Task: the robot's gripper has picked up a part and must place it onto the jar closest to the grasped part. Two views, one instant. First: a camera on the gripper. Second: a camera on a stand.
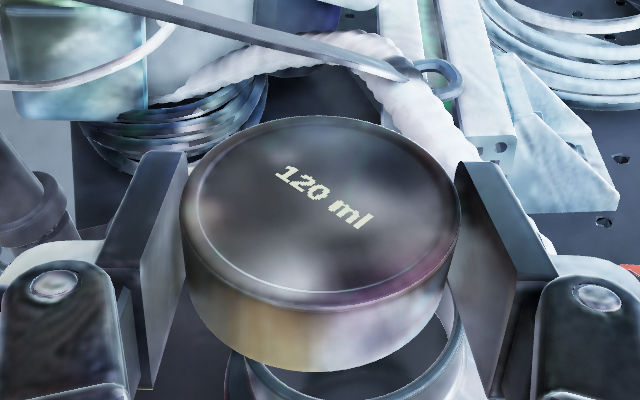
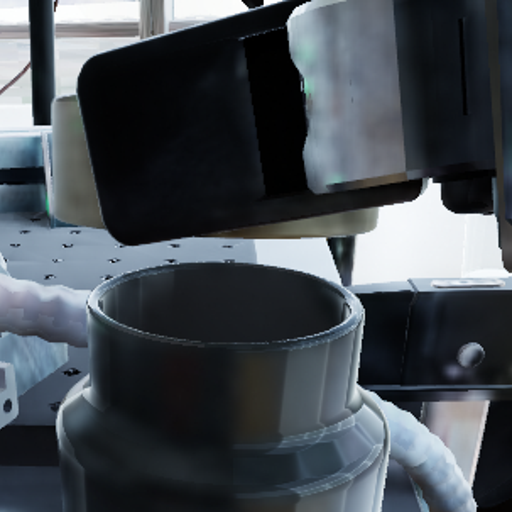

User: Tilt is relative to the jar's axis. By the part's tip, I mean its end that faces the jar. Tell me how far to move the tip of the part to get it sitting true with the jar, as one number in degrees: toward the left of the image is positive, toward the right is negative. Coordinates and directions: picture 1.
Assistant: -8.2°

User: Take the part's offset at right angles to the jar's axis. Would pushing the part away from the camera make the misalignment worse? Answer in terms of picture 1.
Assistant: Yes

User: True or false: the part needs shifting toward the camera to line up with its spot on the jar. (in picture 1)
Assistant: True

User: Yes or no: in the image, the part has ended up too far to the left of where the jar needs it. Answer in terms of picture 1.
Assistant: Yes

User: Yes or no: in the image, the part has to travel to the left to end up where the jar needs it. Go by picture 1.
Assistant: No

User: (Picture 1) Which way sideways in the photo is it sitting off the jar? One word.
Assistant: left
